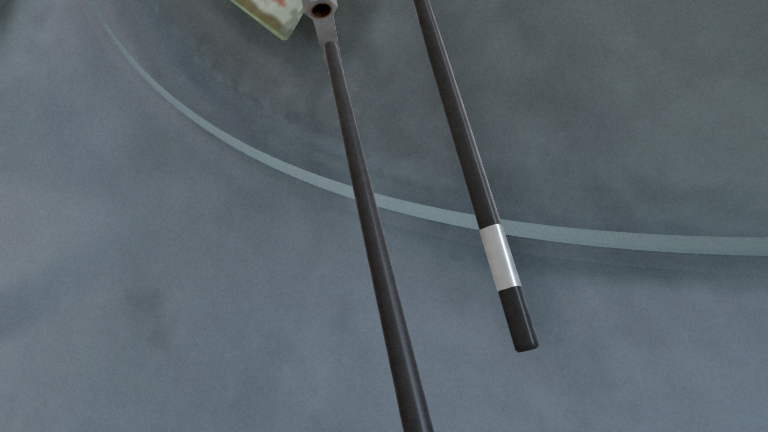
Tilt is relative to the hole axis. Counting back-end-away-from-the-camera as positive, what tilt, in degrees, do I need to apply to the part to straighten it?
13 degrees
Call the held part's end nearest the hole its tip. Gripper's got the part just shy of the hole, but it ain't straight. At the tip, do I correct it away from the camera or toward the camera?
Toward
